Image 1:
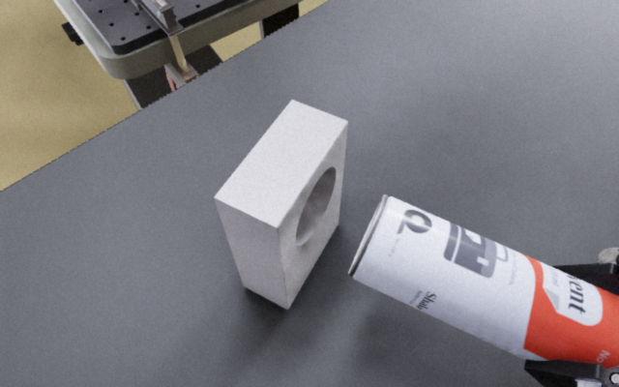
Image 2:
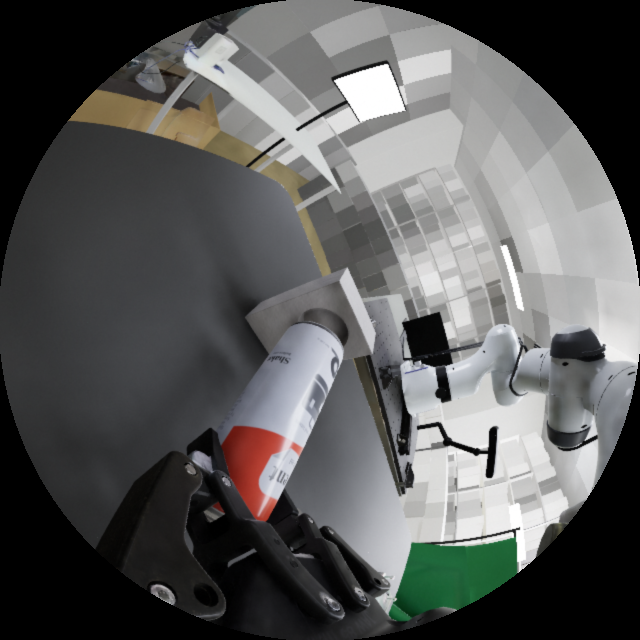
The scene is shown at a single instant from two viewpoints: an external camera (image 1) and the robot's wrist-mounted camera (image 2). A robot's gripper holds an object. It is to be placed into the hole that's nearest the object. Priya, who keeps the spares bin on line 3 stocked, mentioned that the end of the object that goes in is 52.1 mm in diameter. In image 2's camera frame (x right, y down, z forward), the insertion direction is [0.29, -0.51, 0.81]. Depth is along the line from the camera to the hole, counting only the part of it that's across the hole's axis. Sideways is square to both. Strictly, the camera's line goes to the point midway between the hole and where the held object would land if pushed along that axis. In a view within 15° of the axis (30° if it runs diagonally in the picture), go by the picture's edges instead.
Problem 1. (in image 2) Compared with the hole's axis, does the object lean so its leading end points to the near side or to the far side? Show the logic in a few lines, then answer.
If it were straight, the object would be seen about 42° from end-on
It's seen about 50° from end-on
Its tail end leans 50 - 42 = 8° to the far side, so its leading end points to the near side
=> Near side
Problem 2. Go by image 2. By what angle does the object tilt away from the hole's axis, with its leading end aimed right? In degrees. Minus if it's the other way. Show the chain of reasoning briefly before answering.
Leading end at (314, 344)
50 mm back along its center line: (288, 392)
If it were straight, that would be at (292, 388)
The difference has a component of 2.1 px left
At about 1.45 px/mm, that's 2.1 / 1.45 = 1.4 mm
Its tail end leans asin(1.4 / 50) = 2° that way, so its leading end points right
=> 2
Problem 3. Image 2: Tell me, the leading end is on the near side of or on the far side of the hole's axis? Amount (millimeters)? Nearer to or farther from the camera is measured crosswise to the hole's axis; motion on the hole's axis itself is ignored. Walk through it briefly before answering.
Image 2: leading end at (314, 344), hole at (322, 331)
Image 1: leading end at (365, 234), hole at (316, 206)
Let g be the gap along the axis, d the offset away from image 2's camera, and s the offset to the right in image 2
s ≈ -0.6 mm
In image 2 it looks 12.7 mm out along the axis: 0.62 g + 0.79 d = 12.7
In image 1 it looks 32.3 mm out along the axis: 0.97 g + 0.24 d - 0.05 s = 32.3
Solving: g = 36.3 mm, d = -12.5 mm
=> 12.5 mm to the near side
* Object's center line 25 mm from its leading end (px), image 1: (406, 252)
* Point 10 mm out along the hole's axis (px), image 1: (331, 213)
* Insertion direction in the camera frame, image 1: [-0.88, -0.39, 0.27]
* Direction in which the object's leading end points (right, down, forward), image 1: [-0.90, -0.41, 0.13]
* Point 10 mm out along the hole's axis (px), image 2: (319, 337)
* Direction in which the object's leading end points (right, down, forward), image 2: [0.36, -0.59, 0.72]
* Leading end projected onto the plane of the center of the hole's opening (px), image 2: (326, 322)
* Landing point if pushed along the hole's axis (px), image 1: (310, 209)
